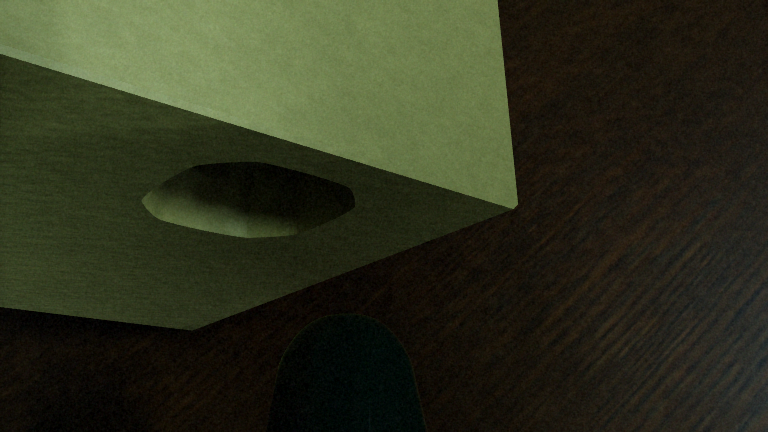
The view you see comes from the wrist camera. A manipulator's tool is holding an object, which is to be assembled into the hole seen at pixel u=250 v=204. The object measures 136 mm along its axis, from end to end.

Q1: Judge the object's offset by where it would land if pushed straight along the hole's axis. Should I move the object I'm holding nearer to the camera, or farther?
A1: I should move it nearer.
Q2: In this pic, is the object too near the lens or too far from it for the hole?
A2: Too far
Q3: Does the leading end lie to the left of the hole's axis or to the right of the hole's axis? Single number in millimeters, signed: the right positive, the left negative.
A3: 10
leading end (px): (344, 316)
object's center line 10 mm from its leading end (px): (346, 403)
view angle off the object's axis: 77 degrees
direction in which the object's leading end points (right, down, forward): [-0.03, -0.94, 0.33]
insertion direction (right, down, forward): [-0.04, -0.94, 0.34]
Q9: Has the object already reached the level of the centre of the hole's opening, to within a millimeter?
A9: no
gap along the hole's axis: 10 mm
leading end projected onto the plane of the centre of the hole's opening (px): (342, 236)
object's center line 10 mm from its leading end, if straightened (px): (347, 403)
